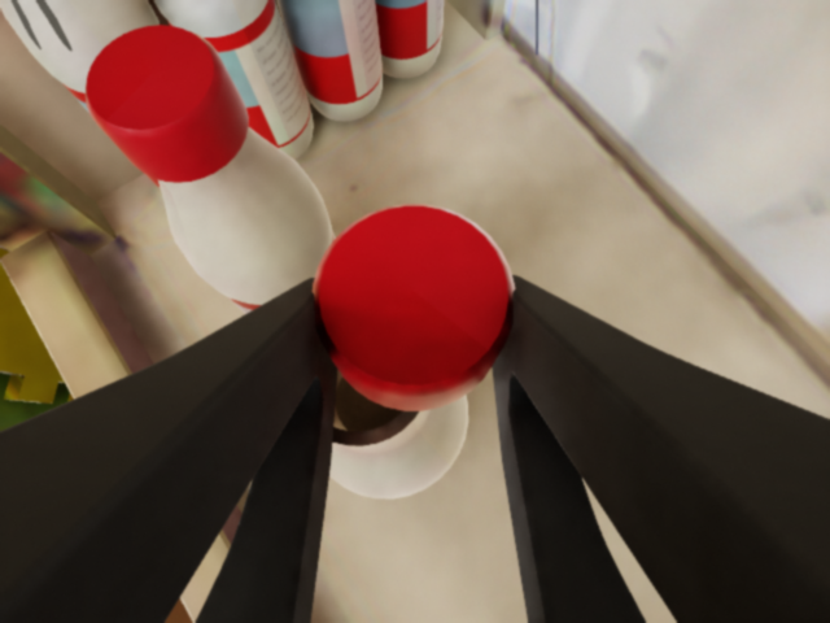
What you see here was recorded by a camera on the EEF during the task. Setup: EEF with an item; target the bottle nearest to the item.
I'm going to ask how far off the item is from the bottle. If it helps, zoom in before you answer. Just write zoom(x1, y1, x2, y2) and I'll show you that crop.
zoom(200, 120, 600, 520)
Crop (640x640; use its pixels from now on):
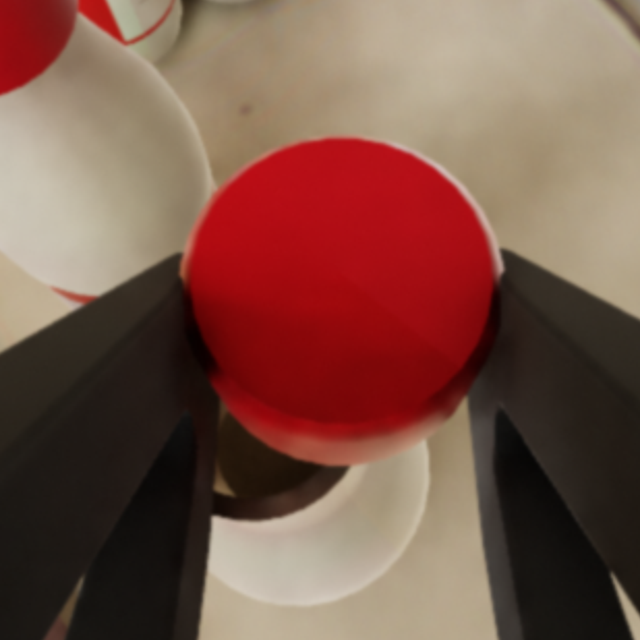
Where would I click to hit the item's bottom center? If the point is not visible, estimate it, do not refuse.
(342, 325)
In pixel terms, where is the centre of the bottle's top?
(255, 402)
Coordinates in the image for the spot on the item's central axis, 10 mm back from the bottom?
(341, 291)
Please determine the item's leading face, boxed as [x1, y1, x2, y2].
[203, 197, 481, 466]
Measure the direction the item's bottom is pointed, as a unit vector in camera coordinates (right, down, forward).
[0.00, 0.29, 0.96]
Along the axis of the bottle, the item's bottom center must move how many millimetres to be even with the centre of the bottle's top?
Unclear when looking along the axis: about 0 to 9 mm. A look from the side would settle it.
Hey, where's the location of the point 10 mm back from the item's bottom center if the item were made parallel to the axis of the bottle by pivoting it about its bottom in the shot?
(339, 291)
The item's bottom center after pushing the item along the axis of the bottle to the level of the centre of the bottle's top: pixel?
(343, 334)
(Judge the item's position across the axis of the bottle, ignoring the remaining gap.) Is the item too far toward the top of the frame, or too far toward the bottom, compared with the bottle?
Too far toward the top
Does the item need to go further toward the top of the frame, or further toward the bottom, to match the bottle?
Further toward the bottom
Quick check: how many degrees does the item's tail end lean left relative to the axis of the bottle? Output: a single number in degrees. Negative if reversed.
-1
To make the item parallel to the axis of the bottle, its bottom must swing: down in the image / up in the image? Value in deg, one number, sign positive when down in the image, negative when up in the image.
0
